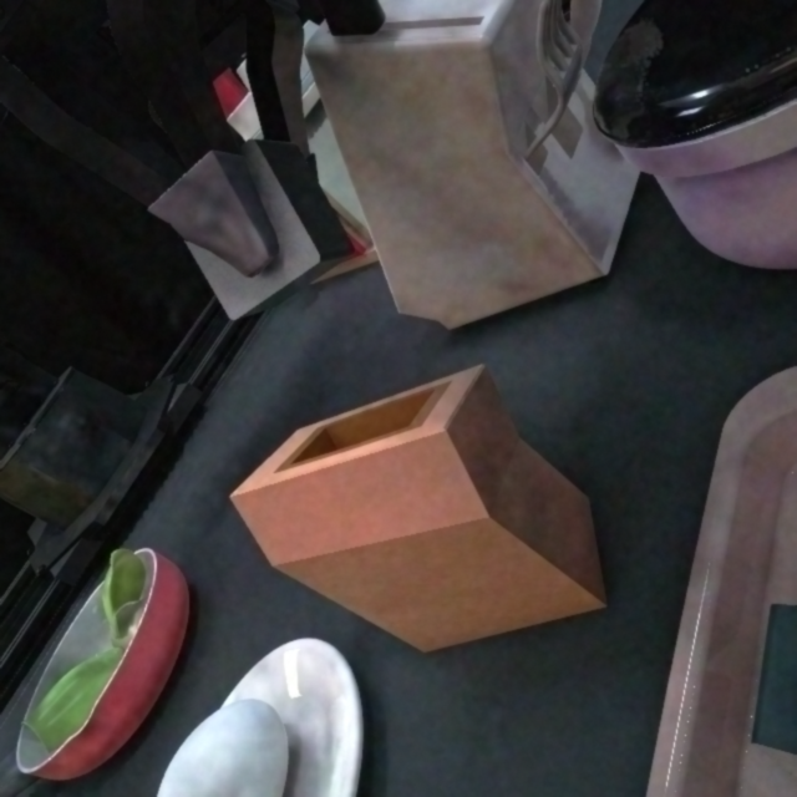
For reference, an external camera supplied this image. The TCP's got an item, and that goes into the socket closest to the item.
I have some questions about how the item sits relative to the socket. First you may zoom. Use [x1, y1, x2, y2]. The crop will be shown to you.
[130, 130, 500, 500]
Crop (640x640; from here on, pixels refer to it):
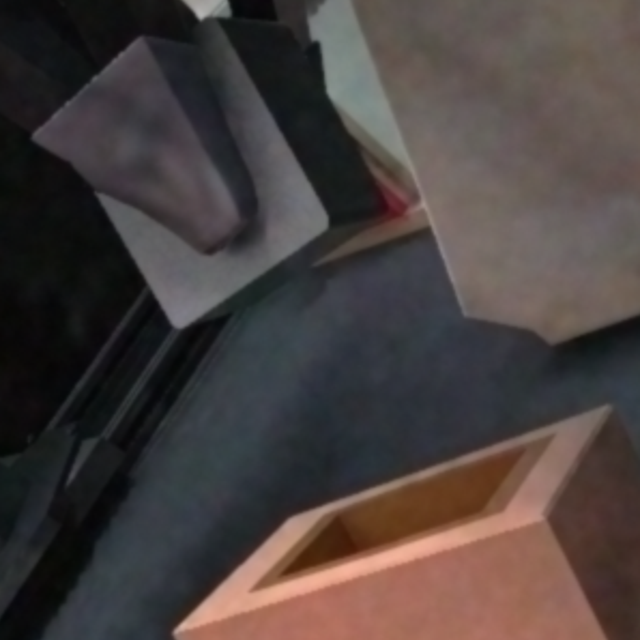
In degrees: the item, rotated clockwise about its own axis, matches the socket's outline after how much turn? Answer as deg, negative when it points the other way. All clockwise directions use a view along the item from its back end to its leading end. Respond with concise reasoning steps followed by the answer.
Across its leading end, its midline runs from (213, 320) to (364, 217)
Matched to the socket, that would run from (213, 320) to (363, 218)
So it's rolled about 1° counterclockwise
Final answer: 1
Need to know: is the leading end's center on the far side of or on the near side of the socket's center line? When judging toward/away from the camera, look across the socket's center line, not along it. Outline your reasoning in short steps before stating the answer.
Leading end at (285, 271), socket at (401, 513)
Gap along the axis ≈ 39.9 mm
Pushed straight in, it lands at (392, 472)
Its miss has a component of 39.7 px to the far side
Scale that way ≈ 1.43 px/mm
Offset = 39.7 / 1.43 = 27.8 mm
Final answer: Far side
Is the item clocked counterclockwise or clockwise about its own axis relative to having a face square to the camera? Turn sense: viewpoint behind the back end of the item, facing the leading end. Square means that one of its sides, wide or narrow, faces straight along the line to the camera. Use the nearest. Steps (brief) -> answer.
Across its leading end, its midline runs from (213, 320) to (364, 217)
Square to the camera, that would run from (190, 324) to (378, 220)
So it's rolled about 32° clockwise
Final answer: Clockwise
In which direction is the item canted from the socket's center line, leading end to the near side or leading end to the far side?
Near side
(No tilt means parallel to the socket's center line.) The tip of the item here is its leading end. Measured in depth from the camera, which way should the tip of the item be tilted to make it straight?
Away from the camera
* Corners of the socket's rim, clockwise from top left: (339, 512), (528, 446), (480, 513), (274, 580)
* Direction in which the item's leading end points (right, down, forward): [0.49, 0.87, 0.09]
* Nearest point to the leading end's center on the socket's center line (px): (277, 280)
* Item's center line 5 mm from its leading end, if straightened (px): (270, 245)
